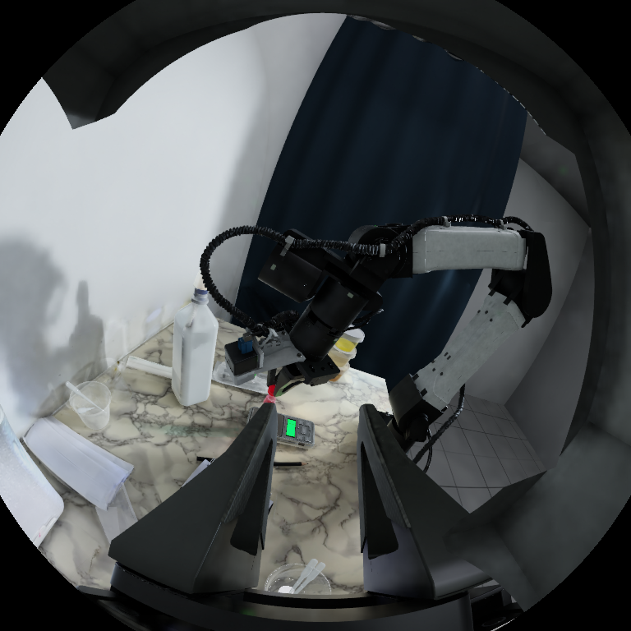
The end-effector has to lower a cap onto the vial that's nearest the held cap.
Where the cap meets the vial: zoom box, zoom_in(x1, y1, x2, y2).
zoom_in(220, 340, 320, 440)
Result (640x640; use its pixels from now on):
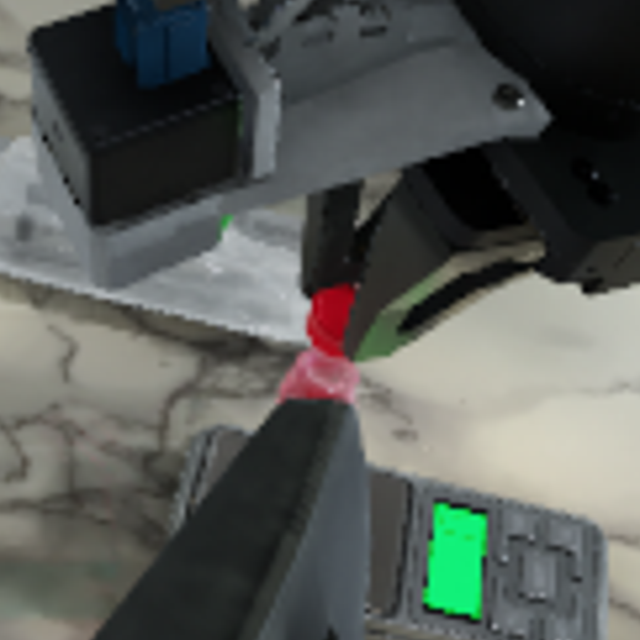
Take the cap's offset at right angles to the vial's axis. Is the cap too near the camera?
No
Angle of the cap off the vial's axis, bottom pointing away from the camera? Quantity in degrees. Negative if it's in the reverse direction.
9
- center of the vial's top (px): x=327, y=367
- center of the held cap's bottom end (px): x=334, y=332
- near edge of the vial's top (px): x=320, y=388
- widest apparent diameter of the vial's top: 65 px
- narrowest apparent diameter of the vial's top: 42 px
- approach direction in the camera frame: [-0.33, 0.87, 0.36]
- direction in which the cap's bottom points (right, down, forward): [-0.46, 0.75, 0.48]
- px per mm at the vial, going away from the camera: 2.7
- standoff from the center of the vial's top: 3.7 mm
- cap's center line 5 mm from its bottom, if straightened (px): x=339, y=318
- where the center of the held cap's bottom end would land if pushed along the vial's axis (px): x=331, y=343
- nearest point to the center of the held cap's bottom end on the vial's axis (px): x=331, y=357
